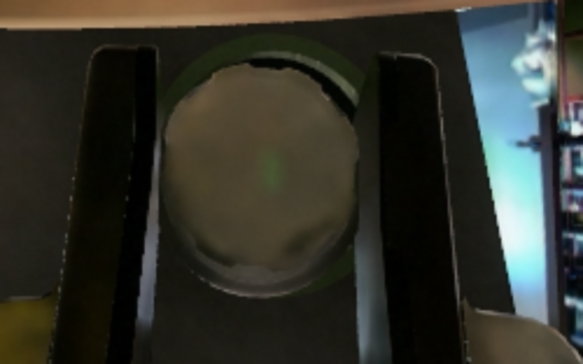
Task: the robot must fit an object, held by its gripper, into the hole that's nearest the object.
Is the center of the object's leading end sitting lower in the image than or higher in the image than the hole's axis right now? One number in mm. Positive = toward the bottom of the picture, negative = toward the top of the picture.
2.0

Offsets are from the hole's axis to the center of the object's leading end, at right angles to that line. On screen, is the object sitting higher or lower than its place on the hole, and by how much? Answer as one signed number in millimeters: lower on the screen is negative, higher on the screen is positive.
-2.0 mm

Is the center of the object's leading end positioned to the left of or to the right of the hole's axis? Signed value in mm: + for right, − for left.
-2.1

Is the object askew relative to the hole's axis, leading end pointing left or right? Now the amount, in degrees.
right, 0.6°

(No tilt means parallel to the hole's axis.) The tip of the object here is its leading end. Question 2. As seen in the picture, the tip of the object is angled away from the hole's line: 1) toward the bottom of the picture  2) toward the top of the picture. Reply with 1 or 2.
1

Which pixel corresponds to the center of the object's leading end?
x=258, y=183

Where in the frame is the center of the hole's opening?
x=273, y=163

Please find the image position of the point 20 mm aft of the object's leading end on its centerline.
x=258, y=173

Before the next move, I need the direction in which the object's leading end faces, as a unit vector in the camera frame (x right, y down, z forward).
[0.01, 0.22, 0.97]

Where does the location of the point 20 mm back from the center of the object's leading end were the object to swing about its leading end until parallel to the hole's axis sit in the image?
x=260, y=194

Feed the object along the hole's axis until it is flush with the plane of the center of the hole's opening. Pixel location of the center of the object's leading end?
x=257, y=179
